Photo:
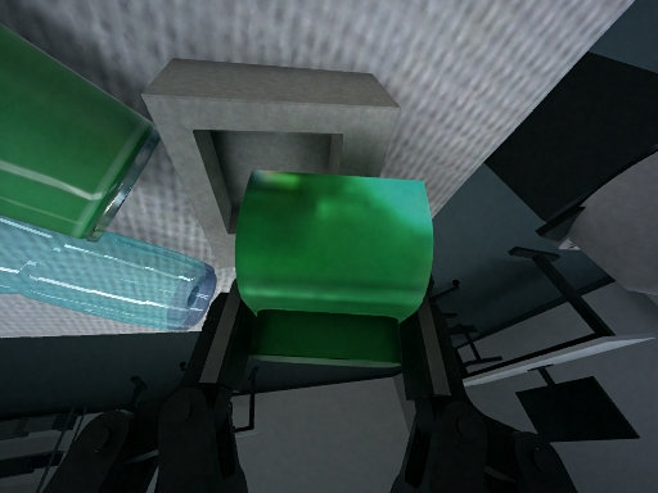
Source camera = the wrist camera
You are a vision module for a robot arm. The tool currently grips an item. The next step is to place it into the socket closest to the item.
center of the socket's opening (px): (277, 191)
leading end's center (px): (333, 226)
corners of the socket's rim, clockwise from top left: (191, 129), (344, 133), (329, 229), (227, 234)
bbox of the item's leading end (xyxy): [250, 169, 424, 260]
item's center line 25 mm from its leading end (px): (330, 275)
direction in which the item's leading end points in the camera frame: [0.05, -0.86, 0.51]
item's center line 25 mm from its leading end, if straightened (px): (343, 270)
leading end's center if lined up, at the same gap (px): (278, 231)
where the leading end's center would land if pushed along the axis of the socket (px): (324, 188)
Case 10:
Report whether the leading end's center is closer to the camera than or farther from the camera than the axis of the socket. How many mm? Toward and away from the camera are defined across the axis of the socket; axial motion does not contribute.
1 mm farther
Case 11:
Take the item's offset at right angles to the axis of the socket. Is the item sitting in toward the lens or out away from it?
out
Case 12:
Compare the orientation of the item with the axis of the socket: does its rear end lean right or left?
left
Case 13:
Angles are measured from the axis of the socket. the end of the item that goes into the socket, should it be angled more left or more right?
left
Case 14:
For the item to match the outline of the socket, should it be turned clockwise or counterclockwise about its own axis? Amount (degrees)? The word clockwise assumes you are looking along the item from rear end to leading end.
4° clockwise
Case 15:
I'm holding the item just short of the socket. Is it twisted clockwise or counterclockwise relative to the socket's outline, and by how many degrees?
Counterclockwise, 4 degrees.
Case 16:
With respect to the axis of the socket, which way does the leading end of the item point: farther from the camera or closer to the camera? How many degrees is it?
8° closer
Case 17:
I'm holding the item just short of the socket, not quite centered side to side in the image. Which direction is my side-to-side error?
Rightward.
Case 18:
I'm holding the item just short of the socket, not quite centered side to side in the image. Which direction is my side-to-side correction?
Leftward.
